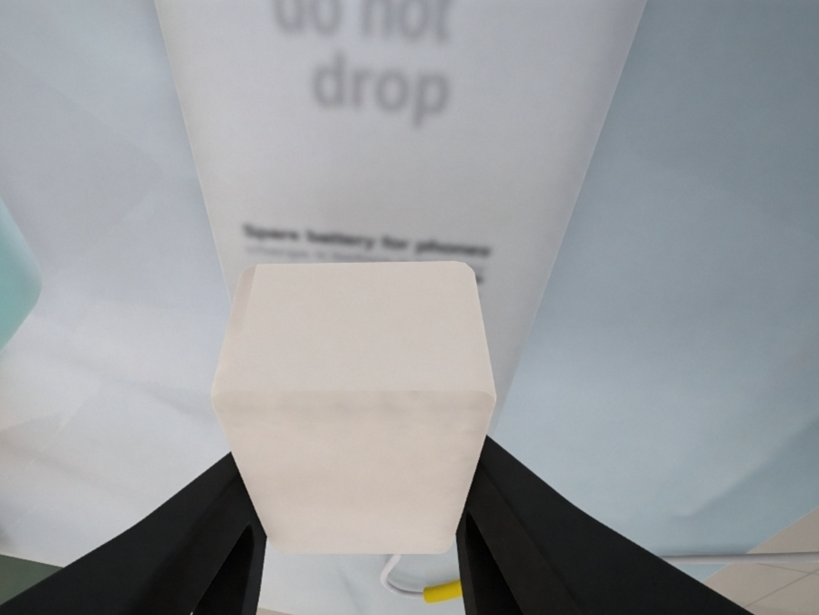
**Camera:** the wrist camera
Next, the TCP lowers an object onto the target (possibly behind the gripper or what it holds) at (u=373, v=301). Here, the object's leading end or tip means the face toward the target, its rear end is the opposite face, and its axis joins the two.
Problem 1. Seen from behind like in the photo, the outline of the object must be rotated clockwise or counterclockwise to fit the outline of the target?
clockwise
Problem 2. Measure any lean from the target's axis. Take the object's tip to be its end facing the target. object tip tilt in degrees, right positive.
-9
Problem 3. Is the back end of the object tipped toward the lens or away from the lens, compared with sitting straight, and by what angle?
Away from the lens, 2°
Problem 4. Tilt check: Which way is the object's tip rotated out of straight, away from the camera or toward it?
The tip is rotated 2° toward the camera.
